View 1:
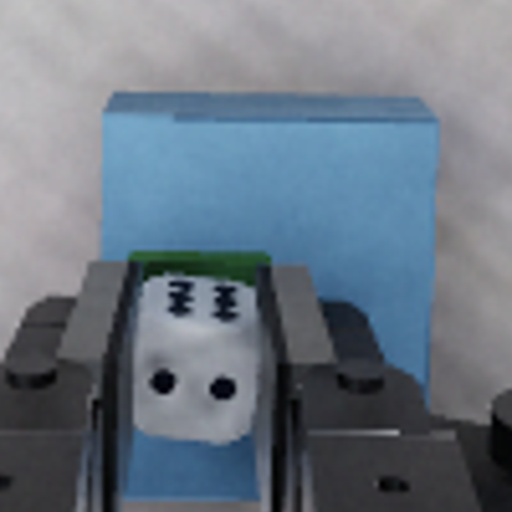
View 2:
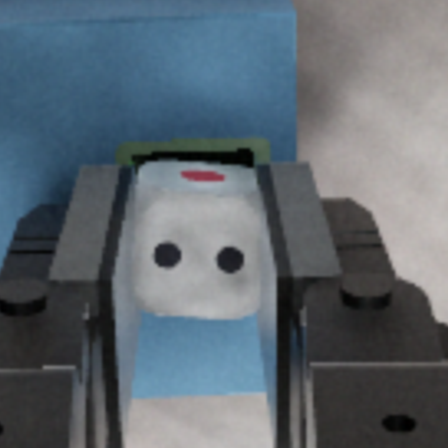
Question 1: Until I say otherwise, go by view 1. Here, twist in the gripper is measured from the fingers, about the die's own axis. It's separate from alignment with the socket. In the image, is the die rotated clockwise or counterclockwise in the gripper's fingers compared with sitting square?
clockwise
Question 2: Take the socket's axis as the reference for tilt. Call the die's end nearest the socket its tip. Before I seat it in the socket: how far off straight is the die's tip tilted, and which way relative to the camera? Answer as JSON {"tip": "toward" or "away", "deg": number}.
{"tip": "toward", "deg": 6}
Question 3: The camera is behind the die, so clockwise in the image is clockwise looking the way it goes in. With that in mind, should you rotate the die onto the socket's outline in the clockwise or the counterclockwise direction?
Rotate it in the counterclockwise direction.
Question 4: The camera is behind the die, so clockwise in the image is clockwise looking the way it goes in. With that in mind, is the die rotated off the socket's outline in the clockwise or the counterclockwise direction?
It's rotated off in the clockwise direction.
